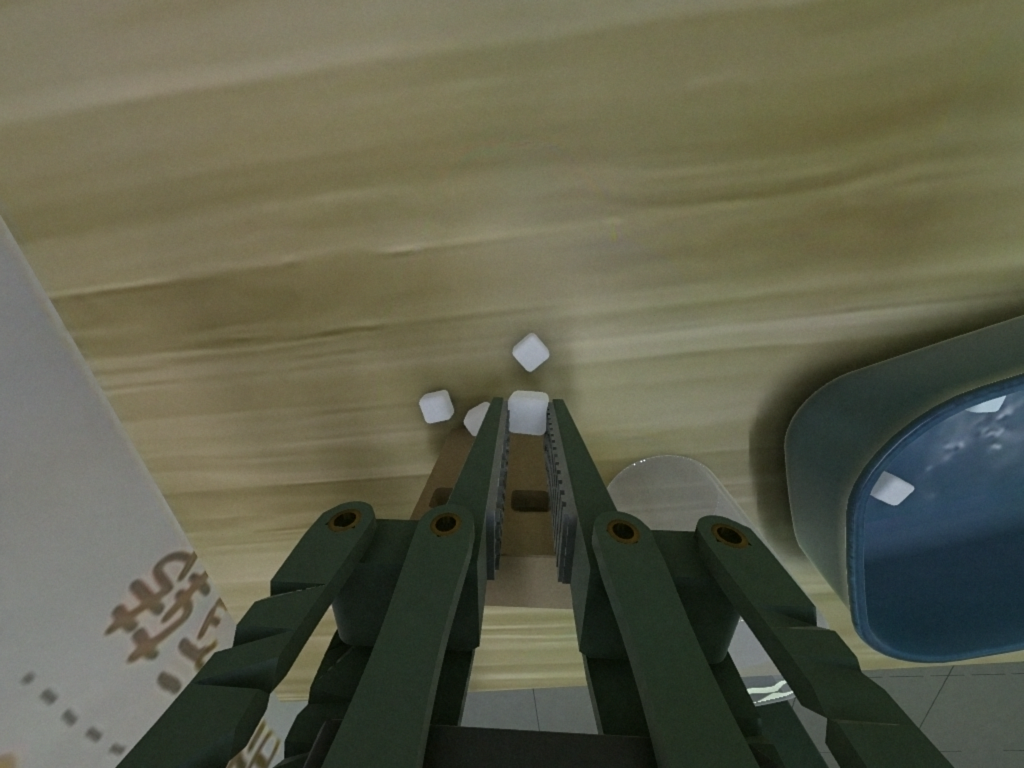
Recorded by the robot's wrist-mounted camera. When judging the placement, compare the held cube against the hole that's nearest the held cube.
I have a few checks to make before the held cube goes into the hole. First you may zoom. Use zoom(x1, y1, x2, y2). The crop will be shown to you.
zoom(450, 380, 640, 570)
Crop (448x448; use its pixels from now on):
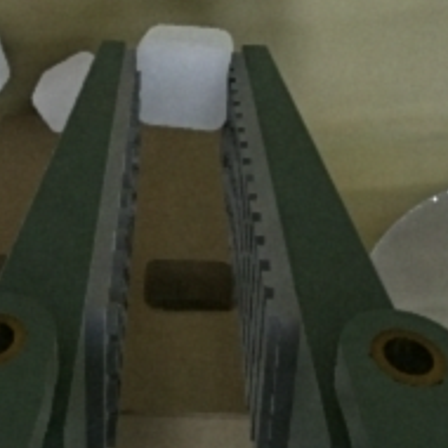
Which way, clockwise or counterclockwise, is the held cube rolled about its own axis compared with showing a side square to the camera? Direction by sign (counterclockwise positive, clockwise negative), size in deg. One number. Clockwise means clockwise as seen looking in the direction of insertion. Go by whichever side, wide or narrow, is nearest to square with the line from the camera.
-8
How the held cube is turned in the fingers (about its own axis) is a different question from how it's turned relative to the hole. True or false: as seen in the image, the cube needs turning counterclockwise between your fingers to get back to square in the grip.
True
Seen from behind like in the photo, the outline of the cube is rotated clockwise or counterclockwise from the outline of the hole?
clockwise
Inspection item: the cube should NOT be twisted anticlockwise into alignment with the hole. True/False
False
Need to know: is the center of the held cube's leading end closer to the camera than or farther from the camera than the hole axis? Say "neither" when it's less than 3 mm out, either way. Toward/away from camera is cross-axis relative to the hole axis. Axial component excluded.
farther
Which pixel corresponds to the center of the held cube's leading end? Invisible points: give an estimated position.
(183, 117)
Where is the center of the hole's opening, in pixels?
(189, 284)
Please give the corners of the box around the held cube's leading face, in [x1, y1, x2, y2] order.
[134, 100, 229, 136]
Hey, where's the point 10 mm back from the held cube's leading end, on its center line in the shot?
(185, 66)
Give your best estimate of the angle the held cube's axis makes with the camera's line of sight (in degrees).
66
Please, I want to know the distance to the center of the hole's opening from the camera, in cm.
15.0 cm
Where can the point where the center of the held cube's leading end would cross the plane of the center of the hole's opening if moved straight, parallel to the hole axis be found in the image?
(179, 259)
